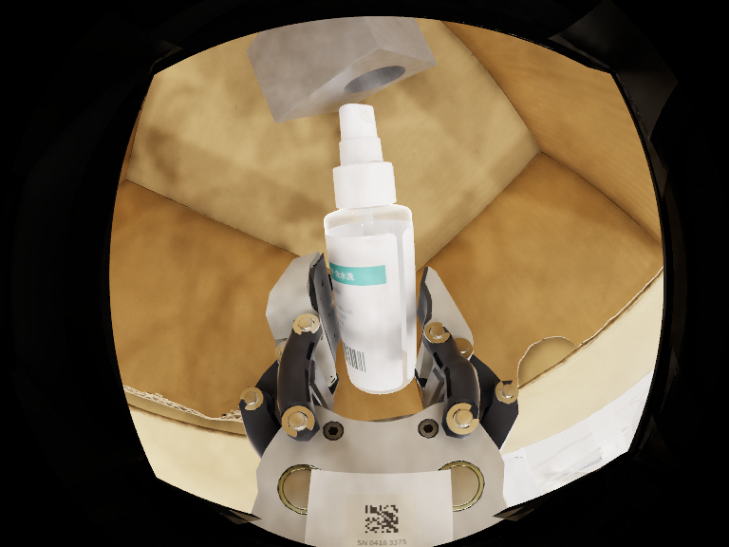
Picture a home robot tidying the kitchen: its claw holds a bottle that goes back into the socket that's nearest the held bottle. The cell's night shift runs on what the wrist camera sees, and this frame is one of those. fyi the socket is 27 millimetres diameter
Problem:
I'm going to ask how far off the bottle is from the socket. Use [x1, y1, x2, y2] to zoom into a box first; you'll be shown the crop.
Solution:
[150, 0, 500, 350]
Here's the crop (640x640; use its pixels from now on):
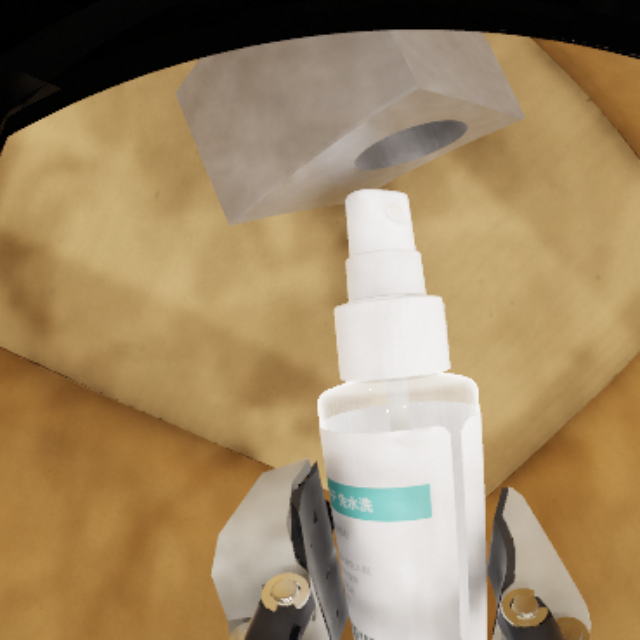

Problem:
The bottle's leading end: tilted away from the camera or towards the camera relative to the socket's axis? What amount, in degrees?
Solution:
away, 7°

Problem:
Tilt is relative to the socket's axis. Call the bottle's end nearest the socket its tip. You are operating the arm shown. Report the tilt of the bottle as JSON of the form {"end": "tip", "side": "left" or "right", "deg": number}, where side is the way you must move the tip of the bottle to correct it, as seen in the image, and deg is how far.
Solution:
{"end": "tip", "side": "left", "deg": 15}

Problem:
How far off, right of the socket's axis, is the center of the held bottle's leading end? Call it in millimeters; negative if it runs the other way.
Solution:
-12.0

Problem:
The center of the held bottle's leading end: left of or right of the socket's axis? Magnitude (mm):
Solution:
left, 12.0 mm

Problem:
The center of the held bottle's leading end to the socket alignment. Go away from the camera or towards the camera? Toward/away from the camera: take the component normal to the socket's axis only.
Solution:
towards

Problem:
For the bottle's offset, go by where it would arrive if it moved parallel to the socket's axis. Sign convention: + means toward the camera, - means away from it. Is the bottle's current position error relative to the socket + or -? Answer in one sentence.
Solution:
The error is -.
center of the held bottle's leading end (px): (376, 195)
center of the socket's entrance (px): (411, 145)
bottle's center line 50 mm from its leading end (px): (397, 394)
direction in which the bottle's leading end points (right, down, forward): [-0.10, -0.93, -0.34]
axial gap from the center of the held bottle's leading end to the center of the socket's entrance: 7.1 mm
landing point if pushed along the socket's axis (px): (365, 170)
